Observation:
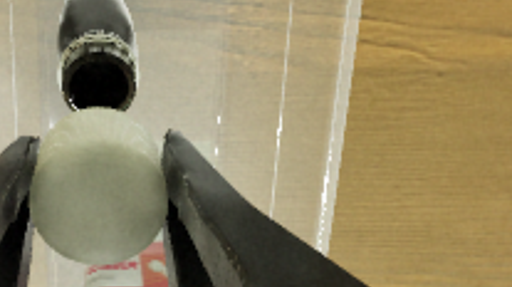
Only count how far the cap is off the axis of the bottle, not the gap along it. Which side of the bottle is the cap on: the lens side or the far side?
the far side
